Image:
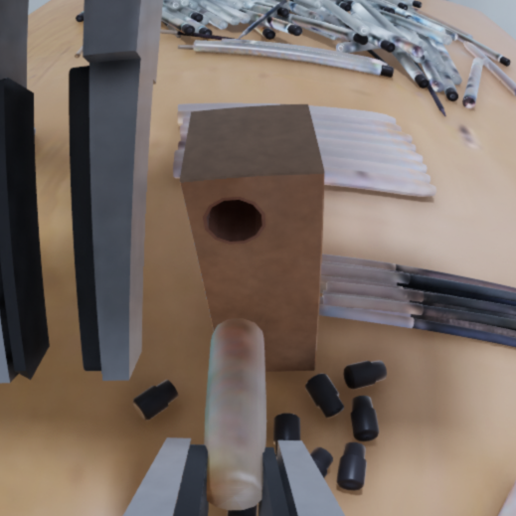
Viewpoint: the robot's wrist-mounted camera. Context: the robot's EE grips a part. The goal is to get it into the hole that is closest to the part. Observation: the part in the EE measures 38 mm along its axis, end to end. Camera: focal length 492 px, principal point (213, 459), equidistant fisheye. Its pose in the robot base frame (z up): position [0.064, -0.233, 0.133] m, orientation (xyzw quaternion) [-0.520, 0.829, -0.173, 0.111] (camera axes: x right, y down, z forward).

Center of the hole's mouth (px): (234, 221)
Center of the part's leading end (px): (238, 334)
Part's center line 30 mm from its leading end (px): (234, 454)
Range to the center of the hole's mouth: 11.3 cm
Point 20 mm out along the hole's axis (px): (233, 284)
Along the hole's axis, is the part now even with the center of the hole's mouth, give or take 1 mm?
No
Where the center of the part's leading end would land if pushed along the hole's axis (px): (239, 249)
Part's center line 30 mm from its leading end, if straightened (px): (235, 472)
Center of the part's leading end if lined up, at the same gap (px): (232, 306)
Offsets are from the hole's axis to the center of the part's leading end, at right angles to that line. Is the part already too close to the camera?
No
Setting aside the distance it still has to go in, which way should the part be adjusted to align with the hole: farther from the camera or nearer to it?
Nearer
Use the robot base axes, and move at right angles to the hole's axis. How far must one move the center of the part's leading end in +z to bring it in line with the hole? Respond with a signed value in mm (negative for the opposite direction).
+8.6
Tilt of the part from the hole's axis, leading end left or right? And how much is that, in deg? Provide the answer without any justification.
0 deg
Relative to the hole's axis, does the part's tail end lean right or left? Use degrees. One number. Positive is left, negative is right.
0
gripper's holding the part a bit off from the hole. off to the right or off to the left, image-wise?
to the right
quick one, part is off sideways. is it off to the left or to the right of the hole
to the right
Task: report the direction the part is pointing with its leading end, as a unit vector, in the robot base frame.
[0.86, -0.47, -0.21]
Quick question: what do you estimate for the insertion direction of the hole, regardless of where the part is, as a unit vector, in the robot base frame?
[0.88, -0.47, 0.00]
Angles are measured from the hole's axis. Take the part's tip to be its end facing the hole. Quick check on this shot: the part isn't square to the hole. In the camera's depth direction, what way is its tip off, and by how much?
Away from the camera, 12°
